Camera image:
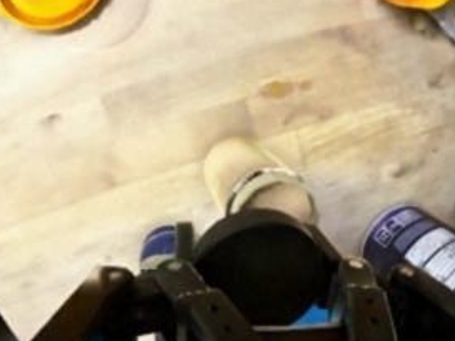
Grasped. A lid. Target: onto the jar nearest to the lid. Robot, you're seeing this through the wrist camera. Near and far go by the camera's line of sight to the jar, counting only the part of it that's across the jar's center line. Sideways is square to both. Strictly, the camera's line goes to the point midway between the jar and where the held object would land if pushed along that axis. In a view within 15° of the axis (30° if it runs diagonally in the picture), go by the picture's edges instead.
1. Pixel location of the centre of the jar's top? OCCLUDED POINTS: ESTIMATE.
(277, 221)

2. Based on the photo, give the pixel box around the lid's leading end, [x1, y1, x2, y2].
[189, 207, 316, 317]

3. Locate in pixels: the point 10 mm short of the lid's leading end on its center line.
(258, 281)

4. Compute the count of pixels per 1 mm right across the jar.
2.1

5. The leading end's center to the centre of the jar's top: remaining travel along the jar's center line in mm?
38.3 mm

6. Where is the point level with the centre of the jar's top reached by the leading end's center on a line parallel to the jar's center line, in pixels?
(235, 226)

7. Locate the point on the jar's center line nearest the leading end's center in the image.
(305, 260)
